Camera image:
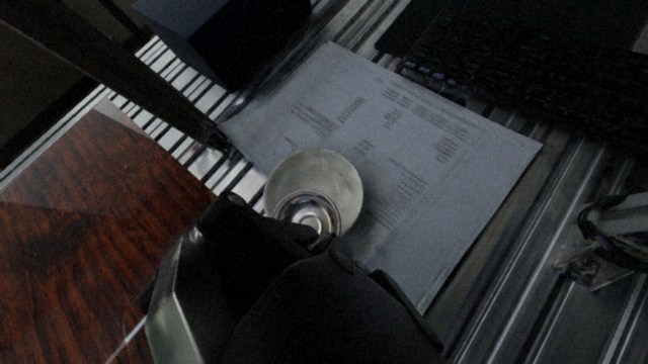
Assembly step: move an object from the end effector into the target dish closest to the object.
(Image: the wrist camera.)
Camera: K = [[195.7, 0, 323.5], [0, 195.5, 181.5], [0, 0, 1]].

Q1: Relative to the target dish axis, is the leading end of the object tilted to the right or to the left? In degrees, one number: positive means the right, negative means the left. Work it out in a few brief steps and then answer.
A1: Leading end at [309, 227]
10 mm back along its center line: [305, 226]
If it were straight, that would be at [306, 226]
The difference has a component of 1.3 px to the left
At about 1.13 px/mm, that's 1.3 / 1.13 = 1.2 mm
Its top leans asin(1.2 / 10) = 7° that way, so its leading end points to the right
Final answer: 7
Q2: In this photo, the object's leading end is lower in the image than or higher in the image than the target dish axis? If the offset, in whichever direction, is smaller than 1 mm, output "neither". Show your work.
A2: Leading end at [309, 227], target dish at [310, 192]
Gap along the axis ≈ 4.2 mm
Pushed straight in, it lands at [310, 228]
Its miss has a component of 35.6 px toward the bottom of the picture
Scale that way ≈ 1.04 px/mm
Offset = 35.6 / 1.04 = 34.2 mm
Final answer: lower
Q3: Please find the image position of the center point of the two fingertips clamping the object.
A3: [329, 247]
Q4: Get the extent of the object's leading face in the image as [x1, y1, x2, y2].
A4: [285, 202, 334, 255]
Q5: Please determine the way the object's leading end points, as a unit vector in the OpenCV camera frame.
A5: [0.29, 0.32, 0.90]
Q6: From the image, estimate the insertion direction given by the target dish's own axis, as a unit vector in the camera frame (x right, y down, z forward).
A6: [0.17, 0.32, 0.93]
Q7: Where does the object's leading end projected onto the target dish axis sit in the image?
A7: [309, 191]
